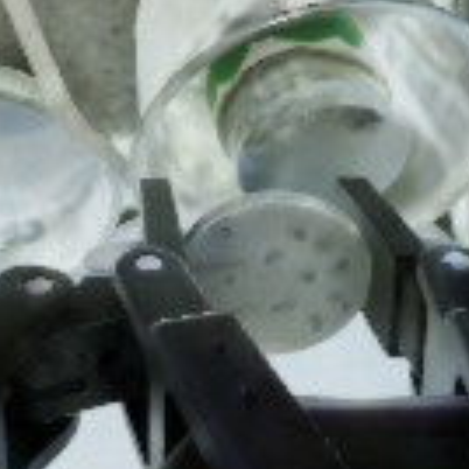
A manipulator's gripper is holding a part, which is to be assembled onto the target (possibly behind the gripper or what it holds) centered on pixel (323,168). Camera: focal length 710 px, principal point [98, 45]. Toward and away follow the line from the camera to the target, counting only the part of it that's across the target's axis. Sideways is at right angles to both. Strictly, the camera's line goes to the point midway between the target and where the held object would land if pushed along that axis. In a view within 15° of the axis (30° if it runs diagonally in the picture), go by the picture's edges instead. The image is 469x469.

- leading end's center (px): [268, 267]
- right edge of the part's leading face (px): [363, 240]
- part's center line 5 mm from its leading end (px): [273, 284]
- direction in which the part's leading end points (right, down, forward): [0.03, -0.39, 0.92]
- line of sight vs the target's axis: 52°
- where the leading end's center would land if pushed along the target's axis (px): [238, 163]

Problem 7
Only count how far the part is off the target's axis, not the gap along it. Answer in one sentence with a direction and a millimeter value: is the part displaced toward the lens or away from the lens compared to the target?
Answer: It is displaced 10.5 mm toward the lens.

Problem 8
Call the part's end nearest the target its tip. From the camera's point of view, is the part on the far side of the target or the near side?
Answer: The near side

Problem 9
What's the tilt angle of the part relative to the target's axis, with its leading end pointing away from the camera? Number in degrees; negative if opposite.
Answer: 16

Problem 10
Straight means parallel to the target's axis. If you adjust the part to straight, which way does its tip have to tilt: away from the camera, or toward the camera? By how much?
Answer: Toward the camera, 16 degrees
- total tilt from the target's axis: 16°
